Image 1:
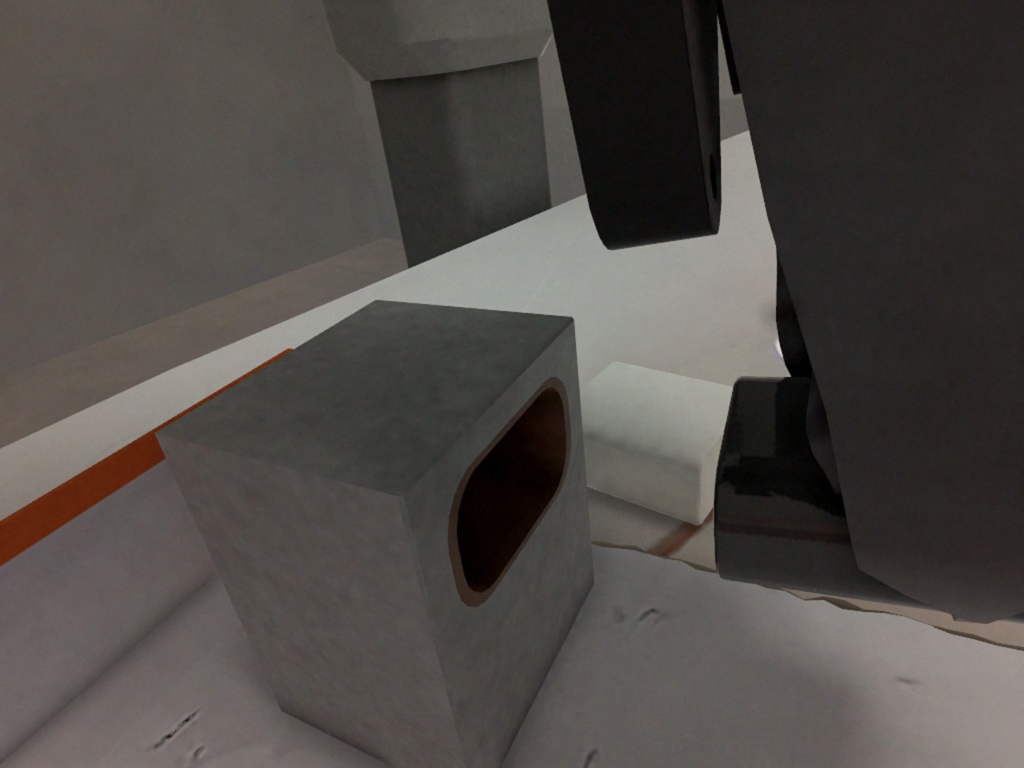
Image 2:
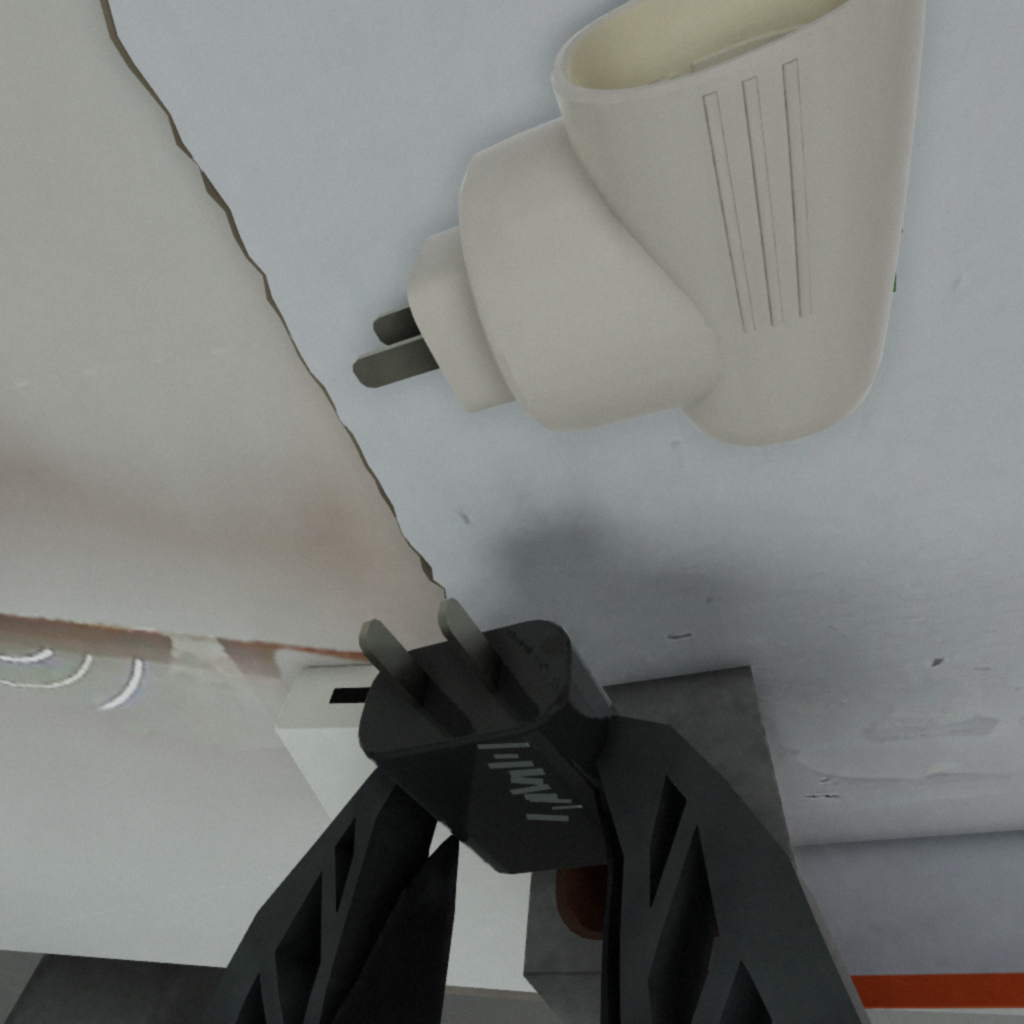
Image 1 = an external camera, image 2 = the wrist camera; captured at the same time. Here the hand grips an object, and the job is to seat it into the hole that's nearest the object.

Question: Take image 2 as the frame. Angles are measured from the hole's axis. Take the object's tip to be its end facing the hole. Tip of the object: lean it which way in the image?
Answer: Left
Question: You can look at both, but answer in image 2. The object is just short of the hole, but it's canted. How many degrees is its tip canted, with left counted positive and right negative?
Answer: -6°
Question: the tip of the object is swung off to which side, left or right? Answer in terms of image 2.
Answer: right
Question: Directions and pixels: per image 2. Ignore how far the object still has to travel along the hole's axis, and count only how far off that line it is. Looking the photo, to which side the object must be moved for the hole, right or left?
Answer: Right
